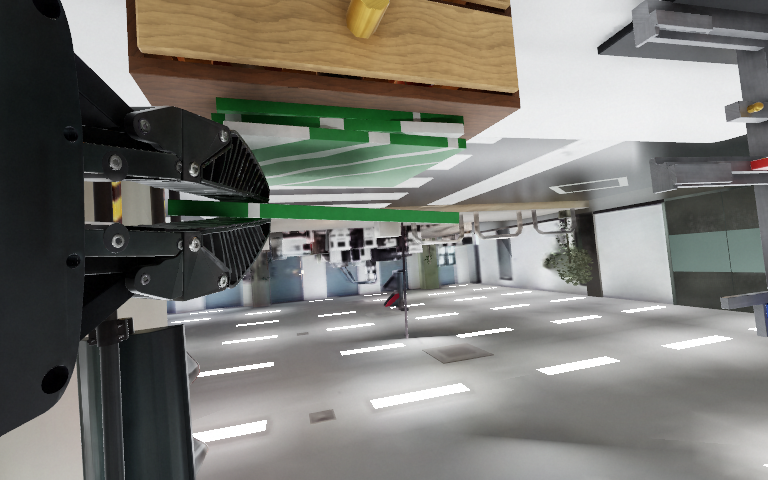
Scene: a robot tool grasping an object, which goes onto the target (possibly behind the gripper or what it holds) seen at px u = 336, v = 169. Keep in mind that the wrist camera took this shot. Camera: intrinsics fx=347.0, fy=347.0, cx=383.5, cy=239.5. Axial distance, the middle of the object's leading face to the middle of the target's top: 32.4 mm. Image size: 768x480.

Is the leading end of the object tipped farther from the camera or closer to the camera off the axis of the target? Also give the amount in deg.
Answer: 8 degrees closer
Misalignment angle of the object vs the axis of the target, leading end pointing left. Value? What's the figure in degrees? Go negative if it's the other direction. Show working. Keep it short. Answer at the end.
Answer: Leading end at [313, 208]
10 mm back along its center line: [313, 222]
If it were straight, that would be at [314, 222]
The difference has a component of 1.4 px left
At about 1.52 px/mm, that's 1.4 / 1.52 = 0.9 mm
Its back end leans asin(0.9 / 10) = 5° that way, so its leading end points right
Answer: -5
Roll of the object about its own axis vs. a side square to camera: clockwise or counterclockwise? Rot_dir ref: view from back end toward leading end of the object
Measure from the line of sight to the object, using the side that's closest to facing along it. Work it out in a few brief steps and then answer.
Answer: Across its leading end, its midline runs from [186, 202] to [412, 212]
Square to the camera, that would run from [192, 203] to [420, 212]
So it's rolled about 12° clockwise
Answer: Clockwise
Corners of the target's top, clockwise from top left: [222, 133], [467, 148], [394, 187], [229, 185]
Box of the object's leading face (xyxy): [167, 198, 459, 212]
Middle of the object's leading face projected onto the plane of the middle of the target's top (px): [310, 160]
